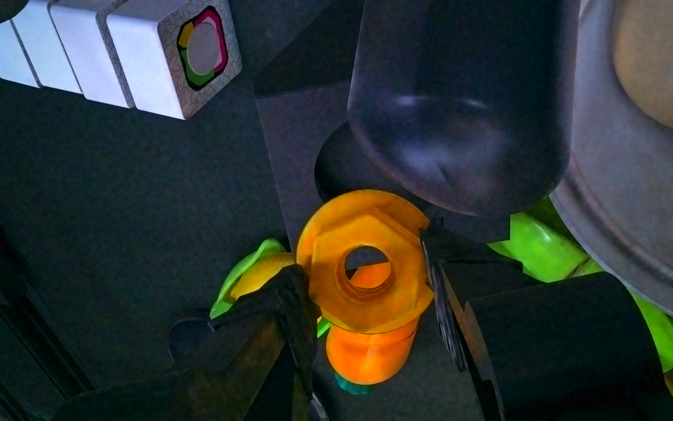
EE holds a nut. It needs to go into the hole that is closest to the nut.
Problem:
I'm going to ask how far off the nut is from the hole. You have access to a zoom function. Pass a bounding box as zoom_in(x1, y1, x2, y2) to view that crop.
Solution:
zoom_in(110, 0, 510, 400)
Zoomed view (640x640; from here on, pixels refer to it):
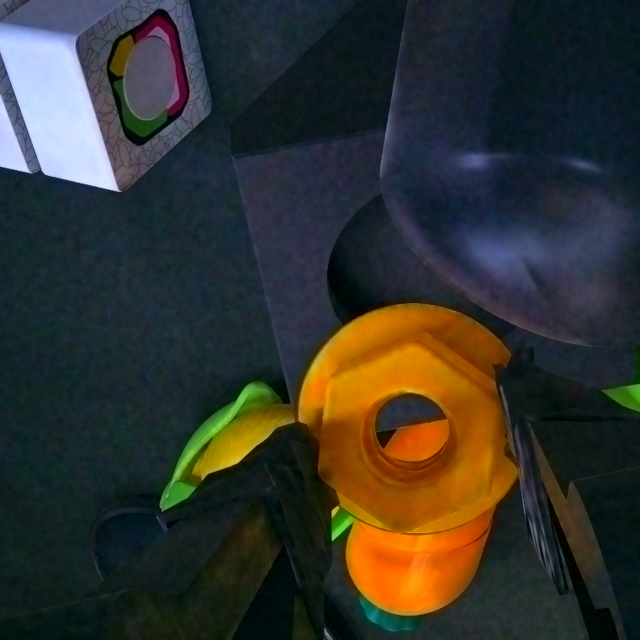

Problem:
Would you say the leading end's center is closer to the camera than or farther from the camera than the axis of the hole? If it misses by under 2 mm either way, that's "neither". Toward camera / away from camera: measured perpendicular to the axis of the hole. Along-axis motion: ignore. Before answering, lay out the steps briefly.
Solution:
Leading end at (413, 419), hole at (438, 273)
Gap along the axis ≈ 27.3 mm
Pushed straight in, it lands at (389, 312)
Its miss has a component of 25.2 px farther from the camera
Scale that way ≈ 4.96 px/mm
Offset = 25.2 / 4.96 = 5.1 mm
Answer: Farther

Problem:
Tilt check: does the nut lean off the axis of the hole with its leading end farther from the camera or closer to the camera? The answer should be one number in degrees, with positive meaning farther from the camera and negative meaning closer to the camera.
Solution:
31

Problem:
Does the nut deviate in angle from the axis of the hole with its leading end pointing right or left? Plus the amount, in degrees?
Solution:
Right, 5 deg
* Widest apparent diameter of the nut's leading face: 235 px
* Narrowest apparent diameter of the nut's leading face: 227 px
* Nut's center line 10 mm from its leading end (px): (409, 435)
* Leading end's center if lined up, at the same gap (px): (469, 378)
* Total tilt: 31 deg
